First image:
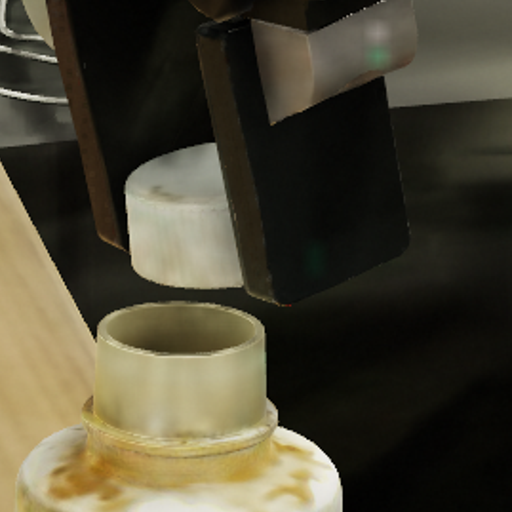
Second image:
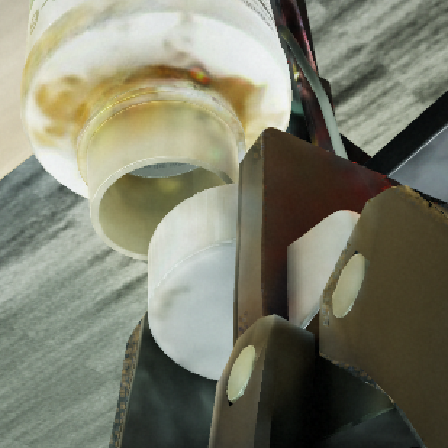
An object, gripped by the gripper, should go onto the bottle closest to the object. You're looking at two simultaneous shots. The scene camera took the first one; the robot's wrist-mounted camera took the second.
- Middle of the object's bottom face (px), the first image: (236, 253)
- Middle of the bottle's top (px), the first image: (180, 327)
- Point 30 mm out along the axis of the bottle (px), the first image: (183, 98)
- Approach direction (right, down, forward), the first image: [0.02, 0.94, 0.35]
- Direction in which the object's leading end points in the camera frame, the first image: [0.14, 0.92, 0.36]
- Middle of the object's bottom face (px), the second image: (247, 256)
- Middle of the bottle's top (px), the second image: (167, 212)
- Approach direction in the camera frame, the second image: [-0.12, -0.64, 0.76]
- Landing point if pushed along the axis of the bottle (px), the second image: (241, 217)
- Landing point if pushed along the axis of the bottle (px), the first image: (235, 307)
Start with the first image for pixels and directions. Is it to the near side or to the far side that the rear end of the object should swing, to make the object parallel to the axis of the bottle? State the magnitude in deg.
Far side, 1 degree
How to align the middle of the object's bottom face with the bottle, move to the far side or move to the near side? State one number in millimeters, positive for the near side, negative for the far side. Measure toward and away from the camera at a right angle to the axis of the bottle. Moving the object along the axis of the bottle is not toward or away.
8
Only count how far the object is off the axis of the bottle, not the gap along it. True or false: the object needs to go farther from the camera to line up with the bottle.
False
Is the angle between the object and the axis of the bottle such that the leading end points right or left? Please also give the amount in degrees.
Right, 7 degrees
